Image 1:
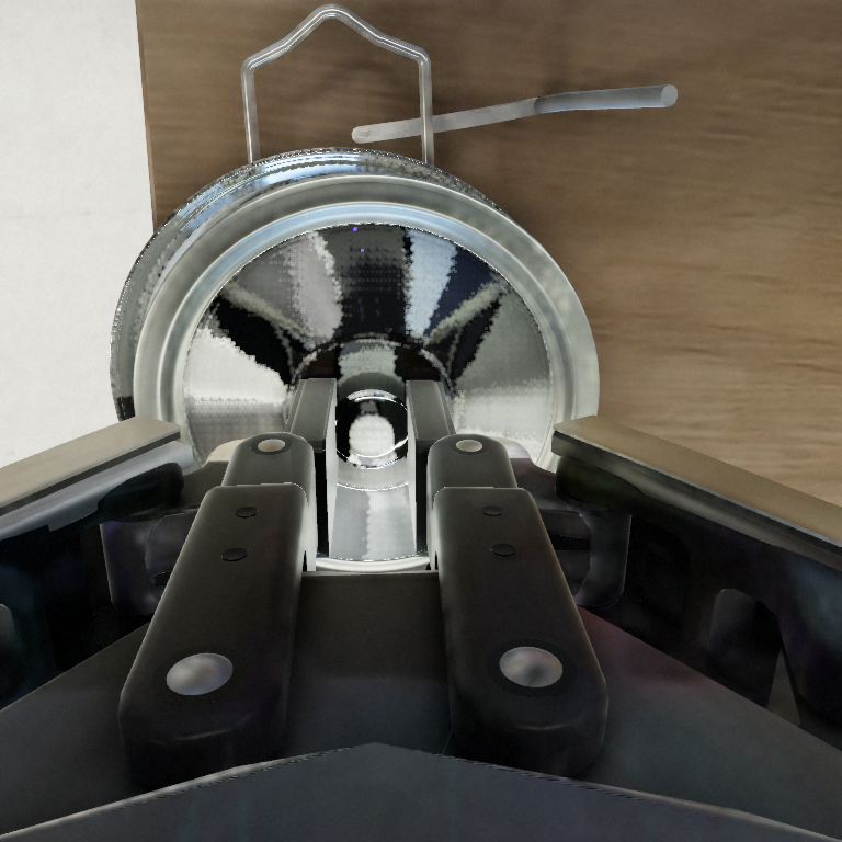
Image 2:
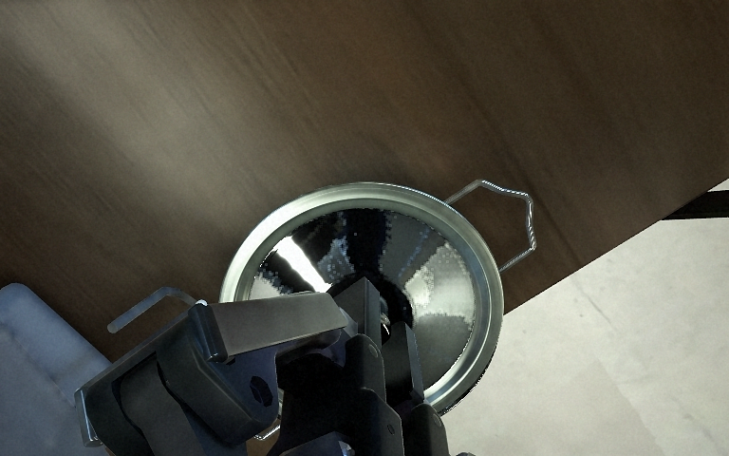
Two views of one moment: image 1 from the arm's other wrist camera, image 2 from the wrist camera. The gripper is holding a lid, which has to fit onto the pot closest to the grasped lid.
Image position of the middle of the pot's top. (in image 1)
(347, 391)
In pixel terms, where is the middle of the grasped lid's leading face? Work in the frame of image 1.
(371, 408)
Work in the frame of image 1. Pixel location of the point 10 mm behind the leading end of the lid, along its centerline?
(371, 428)
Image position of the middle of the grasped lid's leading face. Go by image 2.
(362, 315)
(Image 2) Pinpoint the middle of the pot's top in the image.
(363, 329)
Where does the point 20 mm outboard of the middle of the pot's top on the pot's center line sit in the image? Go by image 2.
(366, 361)
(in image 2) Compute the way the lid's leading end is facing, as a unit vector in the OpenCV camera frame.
[-0.07, -0.37, 0.93]
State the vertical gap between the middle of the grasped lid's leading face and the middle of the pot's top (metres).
0.0008 m
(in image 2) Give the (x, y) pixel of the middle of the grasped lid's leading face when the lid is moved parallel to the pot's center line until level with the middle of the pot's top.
(362, 313)
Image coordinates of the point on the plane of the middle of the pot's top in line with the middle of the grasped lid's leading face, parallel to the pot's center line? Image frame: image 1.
(371, 407)
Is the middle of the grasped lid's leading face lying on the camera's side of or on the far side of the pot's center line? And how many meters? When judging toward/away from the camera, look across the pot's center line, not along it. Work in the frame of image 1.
Far side, 0.0035 m
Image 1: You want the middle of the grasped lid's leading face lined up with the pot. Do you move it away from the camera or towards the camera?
Towards
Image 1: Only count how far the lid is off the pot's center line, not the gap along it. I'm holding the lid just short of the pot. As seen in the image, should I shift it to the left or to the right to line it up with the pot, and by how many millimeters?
To the left, 5.3 mm
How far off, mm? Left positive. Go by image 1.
-5.3 mm
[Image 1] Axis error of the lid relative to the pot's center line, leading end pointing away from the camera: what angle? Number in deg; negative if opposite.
-1
